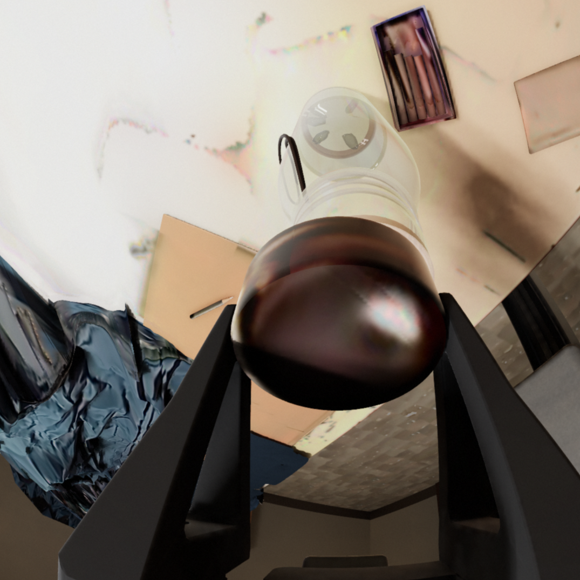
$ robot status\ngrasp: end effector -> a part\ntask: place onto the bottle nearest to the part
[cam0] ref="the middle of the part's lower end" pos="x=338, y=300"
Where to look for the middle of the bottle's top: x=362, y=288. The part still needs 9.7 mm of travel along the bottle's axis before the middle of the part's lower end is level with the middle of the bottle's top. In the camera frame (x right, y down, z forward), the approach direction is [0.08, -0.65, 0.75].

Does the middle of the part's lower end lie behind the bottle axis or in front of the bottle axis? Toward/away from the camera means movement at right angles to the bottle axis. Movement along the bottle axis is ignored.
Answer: In front
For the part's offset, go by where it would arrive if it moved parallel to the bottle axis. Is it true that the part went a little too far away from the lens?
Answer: No
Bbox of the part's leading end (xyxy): [244, 214, 430, 361]
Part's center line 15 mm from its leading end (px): x=339, y=339
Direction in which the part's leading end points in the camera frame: [0.07, -0.65, 0.75]
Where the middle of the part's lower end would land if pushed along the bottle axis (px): x=337, y=280
